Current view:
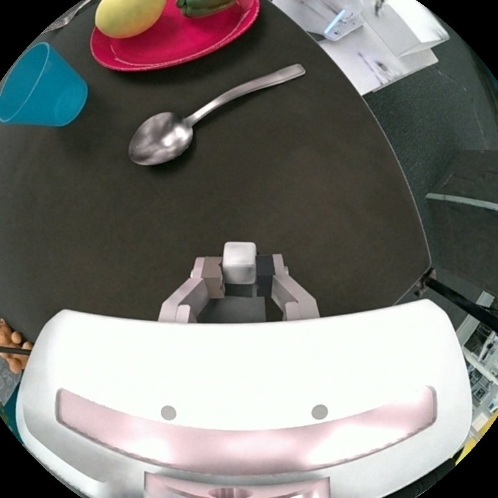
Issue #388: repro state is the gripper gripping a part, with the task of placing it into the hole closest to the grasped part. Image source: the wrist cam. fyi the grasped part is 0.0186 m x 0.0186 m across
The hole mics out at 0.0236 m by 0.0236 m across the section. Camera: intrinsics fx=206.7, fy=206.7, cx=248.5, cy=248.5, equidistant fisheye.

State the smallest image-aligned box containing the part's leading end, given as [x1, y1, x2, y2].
[224, 261, 254, 285]

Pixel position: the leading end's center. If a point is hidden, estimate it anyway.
[239, 272]

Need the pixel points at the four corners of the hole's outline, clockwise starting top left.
[221, 265], [254, 269], [255, 298], [219, 295]

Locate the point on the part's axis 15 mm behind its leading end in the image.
[239, 256]

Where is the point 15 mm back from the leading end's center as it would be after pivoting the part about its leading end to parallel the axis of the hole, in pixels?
[243, 257]

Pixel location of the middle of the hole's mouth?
[238, 281]

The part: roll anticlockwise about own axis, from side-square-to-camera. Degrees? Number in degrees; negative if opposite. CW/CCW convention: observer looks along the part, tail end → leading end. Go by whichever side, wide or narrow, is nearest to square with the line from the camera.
-1

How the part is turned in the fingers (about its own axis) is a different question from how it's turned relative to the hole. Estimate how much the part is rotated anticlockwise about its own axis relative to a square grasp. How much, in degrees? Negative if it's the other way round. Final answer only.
0

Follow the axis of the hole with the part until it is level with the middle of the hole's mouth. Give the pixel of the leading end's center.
[237, 283]

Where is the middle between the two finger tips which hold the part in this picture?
[239, 263]

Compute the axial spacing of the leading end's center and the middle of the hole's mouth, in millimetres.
12.0 mm

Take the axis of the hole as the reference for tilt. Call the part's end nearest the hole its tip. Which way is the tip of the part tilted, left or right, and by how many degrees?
Right, 8 degrees

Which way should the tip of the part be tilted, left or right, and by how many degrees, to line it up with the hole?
Left, 8 degrees

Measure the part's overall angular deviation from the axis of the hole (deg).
8 degrees
